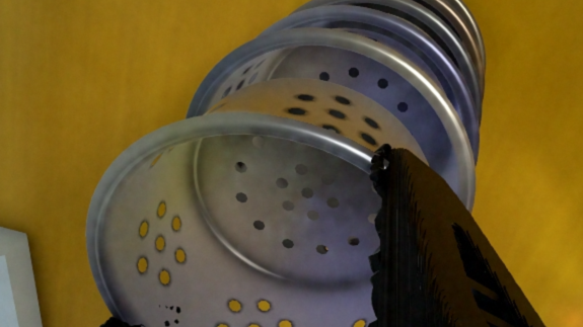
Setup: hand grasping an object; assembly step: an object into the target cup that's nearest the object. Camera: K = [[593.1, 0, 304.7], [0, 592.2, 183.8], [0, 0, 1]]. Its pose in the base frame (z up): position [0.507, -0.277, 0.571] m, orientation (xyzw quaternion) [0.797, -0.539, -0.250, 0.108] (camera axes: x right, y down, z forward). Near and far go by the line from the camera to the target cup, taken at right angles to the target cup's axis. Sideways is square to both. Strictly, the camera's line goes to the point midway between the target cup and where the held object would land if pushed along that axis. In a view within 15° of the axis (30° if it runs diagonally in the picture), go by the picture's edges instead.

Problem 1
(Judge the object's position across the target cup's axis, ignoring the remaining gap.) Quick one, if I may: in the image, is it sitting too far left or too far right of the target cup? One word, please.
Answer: left

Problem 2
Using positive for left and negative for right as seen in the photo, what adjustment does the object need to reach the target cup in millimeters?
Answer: -0.8 mm

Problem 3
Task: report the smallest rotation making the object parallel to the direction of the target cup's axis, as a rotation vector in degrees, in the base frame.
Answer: [-5, 4, 0]

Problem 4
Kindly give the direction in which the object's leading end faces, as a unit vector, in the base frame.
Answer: [0.07, 0.09, -0.99]

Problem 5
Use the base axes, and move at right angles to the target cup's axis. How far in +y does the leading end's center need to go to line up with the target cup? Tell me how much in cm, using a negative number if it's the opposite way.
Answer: -0.09

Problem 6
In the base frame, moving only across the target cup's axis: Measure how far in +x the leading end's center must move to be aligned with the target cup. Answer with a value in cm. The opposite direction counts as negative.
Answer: +0.05

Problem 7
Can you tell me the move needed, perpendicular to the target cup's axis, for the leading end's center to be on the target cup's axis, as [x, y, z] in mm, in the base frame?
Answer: [0.5, -0.9, 0.0]

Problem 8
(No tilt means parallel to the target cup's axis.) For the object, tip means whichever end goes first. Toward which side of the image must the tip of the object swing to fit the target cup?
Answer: Right

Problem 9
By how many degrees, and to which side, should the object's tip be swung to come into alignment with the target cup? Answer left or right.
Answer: 6 degrees, right

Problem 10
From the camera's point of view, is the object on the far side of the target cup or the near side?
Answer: The far side

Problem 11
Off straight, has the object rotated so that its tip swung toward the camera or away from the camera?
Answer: Toward the camera

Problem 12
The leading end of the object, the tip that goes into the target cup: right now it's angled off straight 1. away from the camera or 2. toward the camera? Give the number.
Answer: 2

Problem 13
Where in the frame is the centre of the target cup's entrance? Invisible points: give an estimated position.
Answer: [318, 181]

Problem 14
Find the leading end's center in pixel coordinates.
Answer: [307, 191]

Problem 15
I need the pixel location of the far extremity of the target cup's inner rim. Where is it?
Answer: [262, 272]

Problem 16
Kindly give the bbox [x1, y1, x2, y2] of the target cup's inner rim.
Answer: [192, 44, 459, 294]

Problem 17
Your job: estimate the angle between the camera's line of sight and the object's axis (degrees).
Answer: 35

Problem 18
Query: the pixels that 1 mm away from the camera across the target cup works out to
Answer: 3.5

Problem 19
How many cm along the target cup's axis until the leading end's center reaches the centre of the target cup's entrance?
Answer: 0.55 cm

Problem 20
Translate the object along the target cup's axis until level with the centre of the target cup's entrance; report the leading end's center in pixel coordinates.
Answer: [314, 181]

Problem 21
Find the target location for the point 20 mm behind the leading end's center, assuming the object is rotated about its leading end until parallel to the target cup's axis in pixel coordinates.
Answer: [281, 234]
